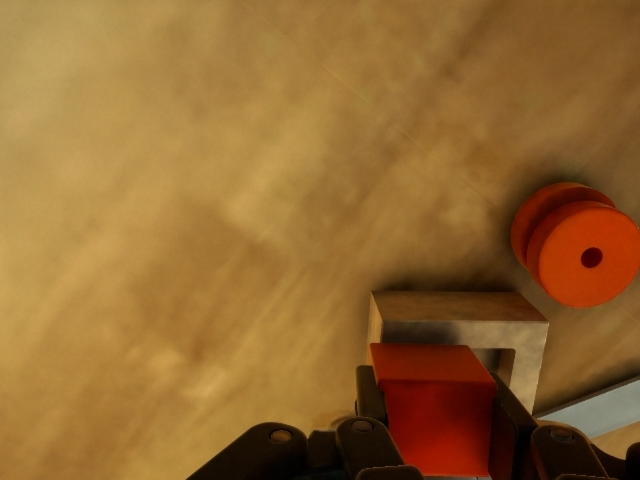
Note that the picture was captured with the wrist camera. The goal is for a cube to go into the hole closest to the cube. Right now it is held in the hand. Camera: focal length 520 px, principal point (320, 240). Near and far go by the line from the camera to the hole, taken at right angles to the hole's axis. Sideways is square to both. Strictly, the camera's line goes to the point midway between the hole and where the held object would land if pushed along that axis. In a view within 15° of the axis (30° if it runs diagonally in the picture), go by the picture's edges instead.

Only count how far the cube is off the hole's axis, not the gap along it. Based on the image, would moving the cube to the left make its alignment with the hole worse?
Yes
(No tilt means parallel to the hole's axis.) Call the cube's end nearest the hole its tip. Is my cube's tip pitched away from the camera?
Yes.
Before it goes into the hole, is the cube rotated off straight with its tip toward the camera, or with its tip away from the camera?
It's rotated with its tip away from the camera.
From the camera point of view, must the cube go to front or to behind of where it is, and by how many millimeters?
To behind, 12.4 mm
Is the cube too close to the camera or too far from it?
Too close
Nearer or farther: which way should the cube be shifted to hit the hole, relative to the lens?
Farther
